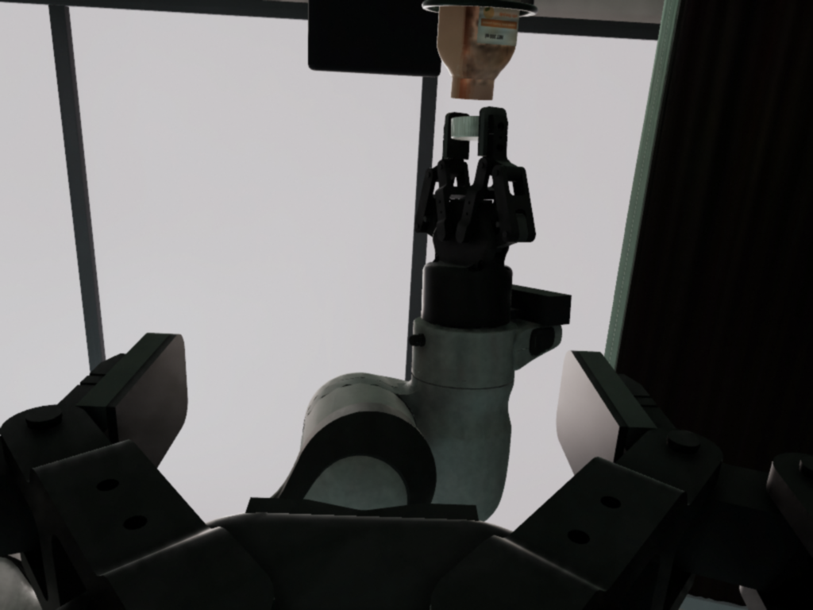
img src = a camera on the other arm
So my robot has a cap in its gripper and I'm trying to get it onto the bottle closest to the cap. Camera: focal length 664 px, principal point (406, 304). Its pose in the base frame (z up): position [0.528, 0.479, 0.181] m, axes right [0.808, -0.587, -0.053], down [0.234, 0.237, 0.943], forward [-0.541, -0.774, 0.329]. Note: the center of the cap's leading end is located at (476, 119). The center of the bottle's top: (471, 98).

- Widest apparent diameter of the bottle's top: 43 px
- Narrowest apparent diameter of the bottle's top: 1 px
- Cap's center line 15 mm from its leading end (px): (475, 137)
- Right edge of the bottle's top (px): (492, 100)
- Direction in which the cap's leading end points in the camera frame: [0.02, -0.99, -0.16]
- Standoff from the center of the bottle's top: 15.1 mm
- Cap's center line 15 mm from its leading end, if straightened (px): (475, 137)
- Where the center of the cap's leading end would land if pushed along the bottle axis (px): (478, 99)
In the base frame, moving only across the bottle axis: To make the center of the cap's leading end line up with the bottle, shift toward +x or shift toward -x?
-x
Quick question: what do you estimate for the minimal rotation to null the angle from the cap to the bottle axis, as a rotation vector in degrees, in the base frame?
[7, -7, 0]
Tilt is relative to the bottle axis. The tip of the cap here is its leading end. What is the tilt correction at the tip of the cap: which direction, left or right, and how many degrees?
Right, 3°
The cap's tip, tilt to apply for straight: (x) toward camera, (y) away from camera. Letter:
x
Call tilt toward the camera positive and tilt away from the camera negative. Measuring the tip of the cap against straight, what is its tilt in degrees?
-10°
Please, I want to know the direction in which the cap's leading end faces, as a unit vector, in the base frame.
[-0.13, -0.13, -0.98]
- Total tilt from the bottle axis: 10°
